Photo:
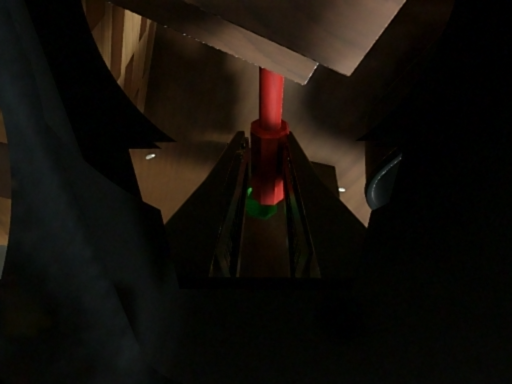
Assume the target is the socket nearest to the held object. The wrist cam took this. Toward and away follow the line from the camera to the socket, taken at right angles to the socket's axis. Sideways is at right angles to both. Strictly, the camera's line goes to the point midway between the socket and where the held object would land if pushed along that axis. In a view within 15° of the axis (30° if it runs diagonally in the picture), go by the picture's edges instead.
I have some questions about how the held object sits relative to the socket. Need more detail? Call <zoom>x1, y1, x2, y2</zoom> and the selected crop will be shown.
<zoom>190, 80, 340, 230</zoom>
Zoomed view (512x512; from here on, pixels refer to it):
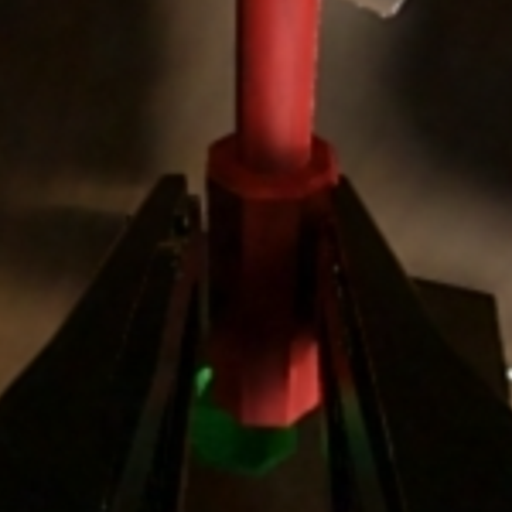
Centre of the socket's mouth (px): [233, 415]
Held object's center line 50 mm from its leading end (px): [276, 30]
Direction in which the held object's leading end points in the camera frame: [0.00, 0.71, 0.71]
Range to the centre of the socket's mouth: 13.9 cm
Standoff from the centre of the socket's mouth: 7.1 mm
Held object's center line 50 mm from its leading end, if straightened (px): [414, 85]
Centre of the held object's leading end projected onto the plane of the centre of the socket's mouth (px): [249, 419]

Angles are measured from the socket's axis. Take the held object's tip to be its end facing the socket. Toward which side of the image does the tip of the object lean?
Right

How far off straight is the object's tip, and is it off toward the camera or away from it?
2°, toward the camera

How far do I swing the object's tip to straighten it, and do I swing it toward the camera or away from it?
2°, away from the camera
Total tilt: 17°
